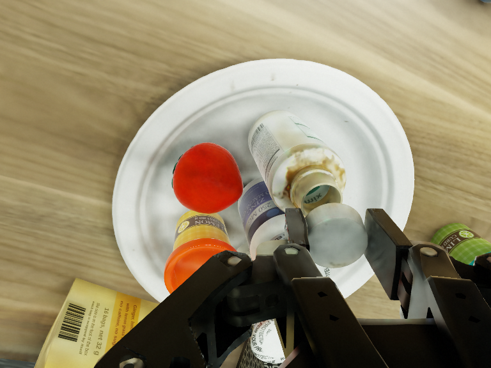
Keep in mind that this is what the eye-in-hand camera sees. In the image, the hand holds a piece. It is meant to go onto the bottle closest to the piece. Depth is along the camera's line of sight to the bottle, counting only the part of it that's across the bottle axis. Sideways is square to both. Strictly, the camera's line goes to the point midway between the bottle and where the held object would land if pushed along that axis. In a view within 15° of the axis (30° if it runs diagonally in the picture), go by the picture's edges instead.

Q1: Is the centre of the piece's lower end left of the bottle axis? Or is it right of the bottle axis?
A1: left

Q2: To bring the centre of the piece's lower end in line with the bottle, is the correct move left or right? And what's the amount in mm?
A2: right, 3.0 mm

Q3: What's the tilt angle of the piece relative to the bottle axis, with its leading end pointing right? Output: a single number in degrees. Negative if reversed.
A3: 9

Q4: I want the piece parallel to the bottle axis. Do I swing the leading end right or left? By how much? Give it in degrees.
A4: left, 9°
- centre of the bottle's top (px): (322, 202)
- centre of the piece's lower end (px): (331, 228)
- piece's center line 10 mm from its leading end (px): (335, 242)
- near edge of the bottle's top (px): (311, 186)
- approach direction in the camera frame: [-0.16, -0.45, 0.88]
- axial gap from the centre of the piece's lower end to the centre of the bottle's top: 20.8 mm
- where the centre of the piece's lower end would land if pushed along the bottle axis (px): (316, 205)
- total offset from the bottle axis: 3.0 mm
